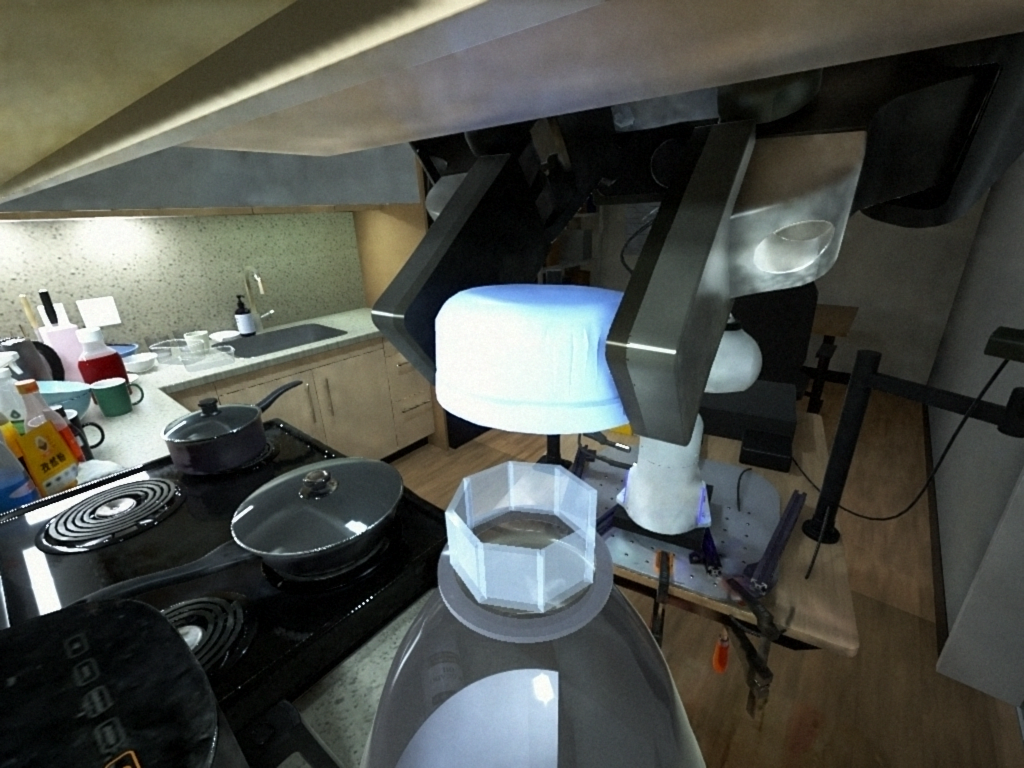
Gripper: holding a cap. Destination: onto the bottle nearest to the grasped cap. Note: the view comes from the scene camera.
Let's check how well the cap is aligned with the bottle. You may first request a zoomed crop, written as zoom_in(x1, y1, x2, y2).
zoom_in(340, 280, 750, 690)
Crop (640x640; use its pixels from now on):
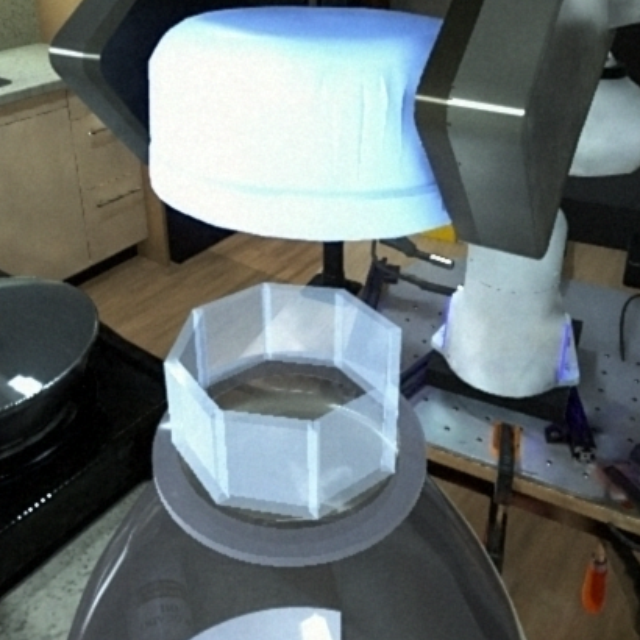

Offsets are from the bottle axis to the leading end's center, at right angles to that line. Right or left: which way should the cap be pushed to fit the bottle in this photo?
It should be pushed to the left.

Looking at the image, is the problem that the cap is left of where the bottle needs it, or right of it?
It's right of it.

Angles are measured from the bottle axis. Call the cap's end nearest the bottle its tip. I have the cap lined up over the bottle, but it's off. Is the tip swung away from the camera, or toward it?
Toward the camera.

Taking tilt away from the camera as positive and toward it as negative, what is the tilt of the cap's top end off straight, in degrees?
+3°

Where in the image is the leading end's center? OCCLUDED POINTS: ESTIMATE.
(315, 174)

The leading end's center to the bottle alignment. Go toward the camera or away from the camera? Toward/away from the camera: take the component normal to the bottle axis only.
Away

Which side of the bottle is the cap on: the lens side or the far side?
the lens side

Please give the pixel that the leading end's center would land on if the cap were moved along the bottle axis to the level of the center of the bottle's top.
(316, 351)

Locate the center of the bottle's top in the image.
(286, 345)

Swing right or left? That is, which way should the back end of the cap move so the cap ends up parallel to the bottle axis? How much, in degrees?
Left, 3 degrees

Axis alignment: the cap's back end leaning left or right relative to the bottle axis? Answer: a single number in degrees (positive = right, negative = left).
3

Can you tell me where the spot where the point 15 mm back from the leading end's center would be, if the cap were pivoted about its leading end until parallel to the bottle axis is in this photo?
(314, 22)

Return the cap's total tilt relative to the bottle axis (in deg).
4 degrees
